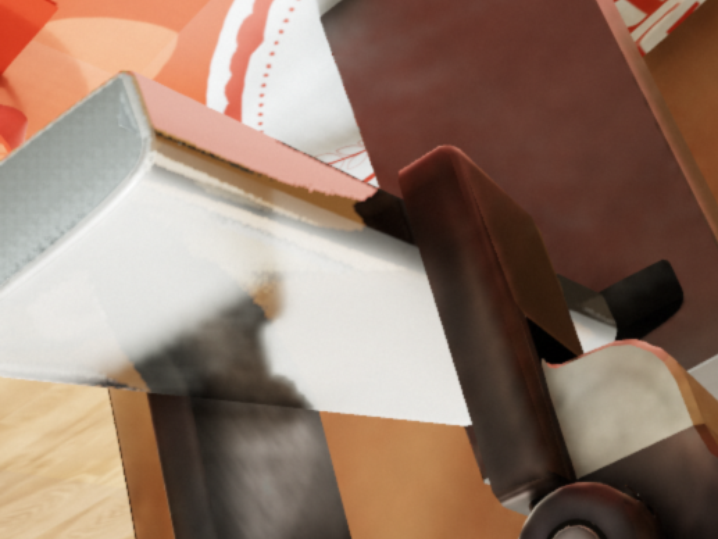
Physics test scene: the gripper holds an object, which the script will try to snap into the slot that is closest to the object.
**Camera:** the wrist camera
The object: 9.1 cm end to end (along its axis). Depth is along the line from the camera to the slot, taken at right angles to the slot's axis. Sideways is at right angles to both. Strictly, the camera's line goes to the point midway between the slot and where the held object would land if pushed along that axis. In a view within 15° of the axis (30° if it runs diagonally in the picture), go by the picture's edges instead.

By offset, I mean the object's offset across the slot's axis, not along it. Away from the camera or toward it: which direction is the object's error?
Away from the camera.

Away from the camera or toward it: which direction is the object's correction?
Toward the camera.

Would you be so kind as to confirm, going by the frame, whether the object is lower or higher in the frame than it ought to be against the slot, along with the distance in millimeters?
Lower, 9.4 mm

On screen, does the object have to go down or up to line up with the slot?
Up

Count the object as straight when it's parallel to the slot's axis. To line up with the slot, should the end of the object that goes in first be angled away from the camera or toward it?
toward

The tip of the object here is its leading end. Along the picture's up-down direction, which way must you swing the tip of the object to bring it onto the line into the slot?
Downward
